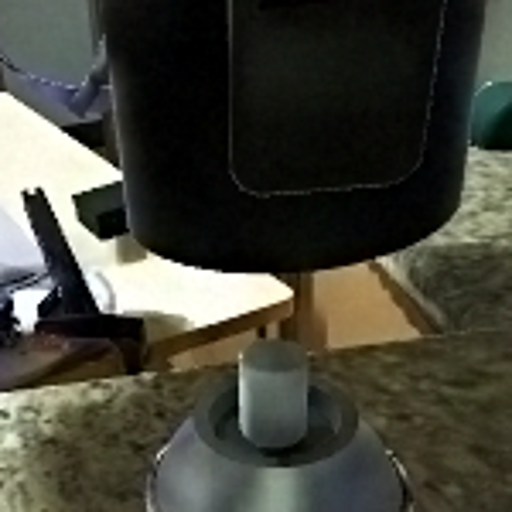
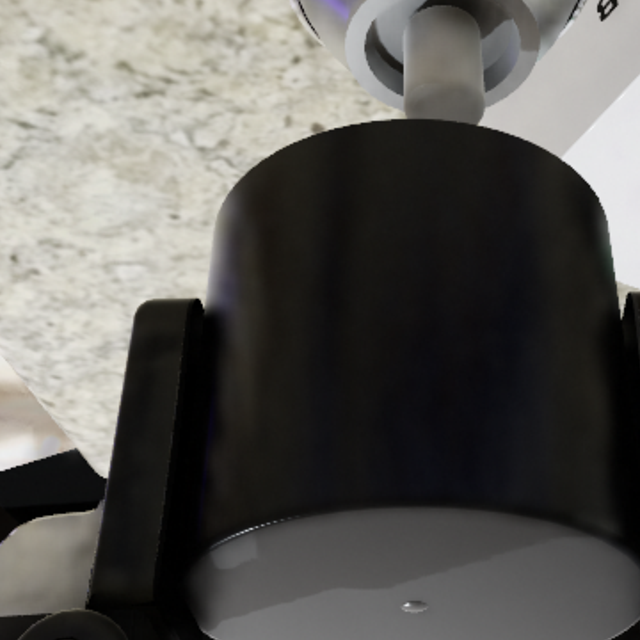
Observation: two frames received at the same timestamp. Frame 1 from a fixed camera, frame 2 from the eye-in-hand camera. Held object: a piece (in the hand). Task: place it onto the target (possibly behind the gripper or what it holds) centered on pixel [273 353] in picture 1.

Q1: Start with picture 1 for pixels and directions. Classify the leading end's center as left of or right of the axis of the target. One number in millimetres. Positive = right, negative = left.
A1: 1
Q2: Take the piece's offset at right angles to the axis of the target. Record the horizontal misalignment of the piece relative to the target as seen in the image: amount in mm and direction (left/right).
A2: 1 mm right
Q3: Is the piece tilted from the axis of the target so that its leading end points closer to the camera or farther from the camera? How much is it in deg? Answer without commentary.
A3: 0°
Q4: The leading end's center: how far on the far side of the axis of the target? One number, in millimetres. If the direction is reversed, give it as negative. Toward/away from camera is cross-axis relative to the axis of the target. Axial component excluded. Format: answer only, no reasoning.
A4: 5
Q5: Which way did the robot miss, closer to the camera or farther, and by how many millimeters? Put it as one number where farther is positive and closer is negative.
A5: +5 mm
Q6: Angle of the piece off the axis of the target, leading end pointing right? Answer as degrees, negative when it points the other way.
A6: 1
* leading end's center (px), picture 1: (283, 200)
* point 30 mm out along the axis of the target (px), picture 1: (274, 195)
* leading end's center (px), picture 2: (411, 251)
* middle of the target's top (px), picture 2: (444, 114)
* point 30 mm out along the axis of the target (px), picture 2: (451, 280)
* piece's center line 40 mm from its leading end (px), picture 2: (413, 543)
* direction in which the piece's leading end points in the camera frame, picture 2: [0.00, -0.79, 0.61]
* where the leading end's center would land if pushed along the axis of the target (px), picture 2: (409, 105)
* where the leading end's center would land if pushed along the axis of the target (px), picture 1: (281, 337)
